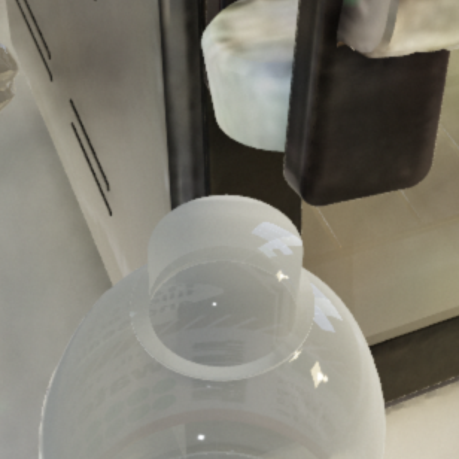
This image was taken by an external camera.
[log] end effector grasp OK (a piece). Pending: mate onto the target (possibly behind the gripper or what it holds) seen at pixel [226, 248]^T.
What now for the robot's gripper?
Tilt the piece's top 11 deg to the right and 8 deg toward the viewer, pivoting on its lower end. Move the piece 10 mm to the left and 13 mm toward the viewer. Then guide it straight on.
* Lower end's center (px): x=303, y=101
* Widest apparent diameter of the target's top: 155 px
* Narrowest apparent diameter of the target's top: 113 px
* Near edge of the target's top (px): x=220, y=309
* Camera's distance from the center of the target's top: 17.1 cm
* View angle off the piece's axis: 58 deg
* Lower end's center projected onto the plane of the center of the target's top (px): x=293, y=195
